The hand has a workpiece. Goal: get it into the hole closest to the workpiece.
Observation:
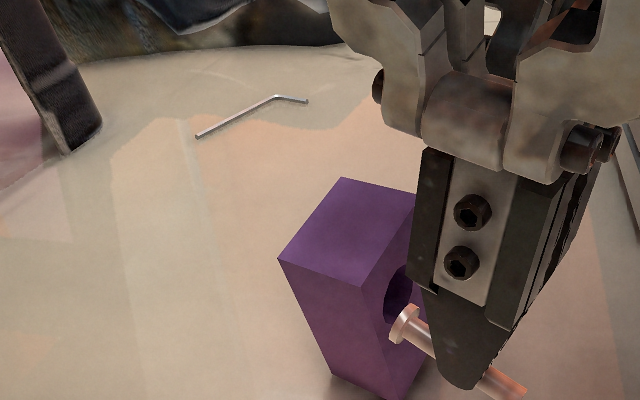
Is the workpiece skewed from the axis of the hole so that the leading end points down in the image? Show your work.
Leading end at [400, 321]
20 mm back along its center line: [477, 372]
If it were straight, that would be at [484, 352]
The difference has a component of 21.5 px down in the image
At about 4.72 px/mm, that's 21.5 / 4.72 = 4.6 mm
Its rear end leans asin(4.6 / 20) = 13° that way, so its leading end points up in the image
=> No

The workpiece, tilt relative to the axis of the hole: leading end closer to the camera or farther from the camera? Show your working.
If it were straight, the workpiece would be seen about 68° from end-on
It's seen about 77° from end-on
Its rear end leans 77 - 68 = 9° farther from the camera, so its leading end points closer to the camera
=> Closer

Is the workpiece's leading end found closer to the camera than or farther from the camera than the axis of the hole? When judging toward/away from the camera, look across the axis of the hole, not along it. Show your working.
Leading end at [400, 321], hole at [398, 294]
Gap along the axis ≈ 6.0 mm
Pushed straight in, it lands at [378, 312]
Its miss has a component of 13.3 px closer to the camera
Scale that way ≈ 1.66 px/mm
Offset = 13.3 / 1.66 = 8.0 mm
=> Closer
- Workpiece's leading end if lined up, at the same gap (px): [420, 302]
